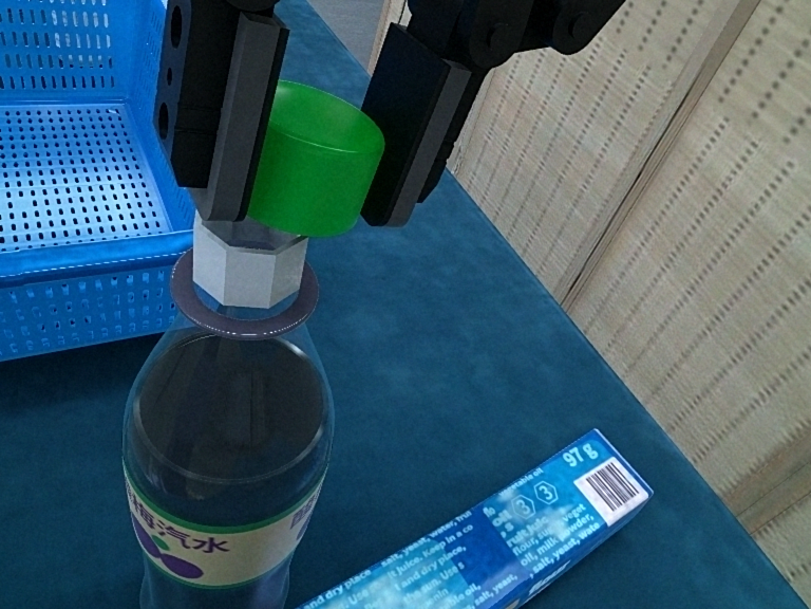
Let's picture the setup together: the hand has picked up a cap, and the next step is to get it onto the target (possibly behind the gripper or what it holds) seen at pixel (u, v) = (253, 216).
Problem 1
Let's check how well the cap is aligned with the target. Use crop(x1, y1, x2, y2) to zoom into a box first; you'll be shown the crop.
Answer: crop(170, 0, 480, 310)
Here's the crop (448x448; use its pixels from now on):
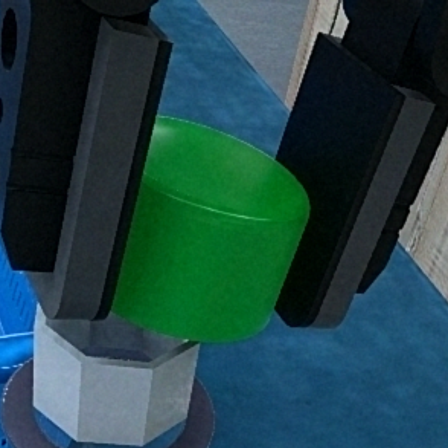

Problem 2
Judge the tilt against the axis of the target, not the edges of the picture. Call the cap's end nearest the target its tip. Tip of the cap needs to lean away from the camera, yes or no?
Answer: Yes

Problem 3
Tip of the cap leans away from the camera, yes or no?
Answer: No

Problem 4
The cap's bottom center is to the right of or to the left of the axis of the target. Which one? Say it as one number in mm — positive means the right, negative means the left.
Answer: 7

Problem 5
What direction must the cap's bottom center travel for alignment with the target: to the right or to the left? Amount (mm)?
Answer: Left, 7 mm

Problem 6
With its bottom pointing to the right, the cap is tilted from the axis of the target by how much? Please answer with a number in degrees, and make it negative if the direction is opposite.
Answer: -8

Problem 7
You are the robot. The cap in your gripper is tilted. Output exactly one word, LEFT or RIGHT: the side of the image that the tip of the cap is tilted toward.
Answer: LEFT

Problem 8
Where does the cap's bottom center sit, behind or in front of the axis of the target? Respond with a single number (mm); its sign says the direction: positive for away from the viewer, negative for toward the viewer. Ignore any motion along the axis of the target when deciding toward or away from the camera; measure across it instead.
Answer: 2

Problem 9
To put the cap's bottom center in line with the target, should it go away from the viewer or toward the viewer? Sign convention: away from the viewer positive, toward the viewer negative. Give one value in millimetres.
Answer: -2
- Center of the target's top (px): (120, 313)
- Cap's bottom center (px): (172, 281)
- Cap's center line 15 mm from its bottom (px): (201, 189)
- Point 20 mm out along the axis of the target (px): (131, 195)
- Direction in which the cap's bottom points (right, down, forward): [-0.36, 0.75, 0.55]
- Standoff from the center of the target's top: 6 mm
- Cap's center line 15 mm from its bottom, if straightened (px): (185, 192)
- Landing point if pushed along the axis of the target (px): (168, 310)
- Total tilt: 11°
